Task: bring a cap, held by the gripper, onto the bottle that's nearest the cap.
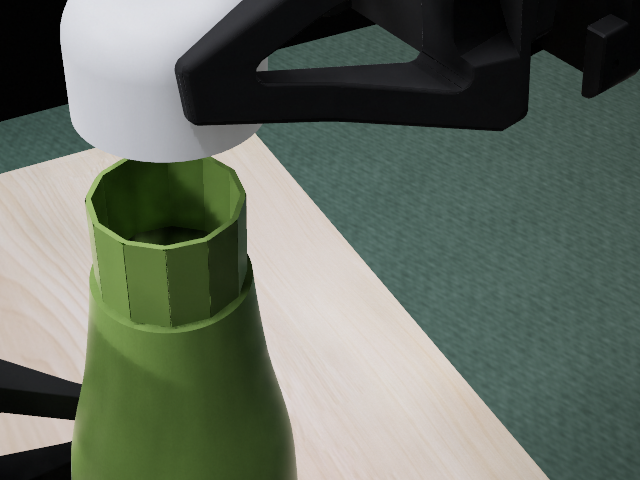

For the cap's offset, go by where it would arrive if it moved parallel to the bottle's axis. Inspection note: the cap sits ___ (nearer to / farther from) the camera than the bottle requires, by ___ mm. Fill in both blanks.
Farther from, 1 mm
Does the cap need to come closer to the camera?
Yes.
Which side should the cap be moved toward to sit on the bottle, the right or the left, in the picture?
left
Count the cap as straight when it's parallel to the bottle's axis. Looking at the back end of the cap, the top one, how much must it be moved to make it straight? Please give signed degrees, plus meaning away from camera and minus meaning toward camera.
-3°
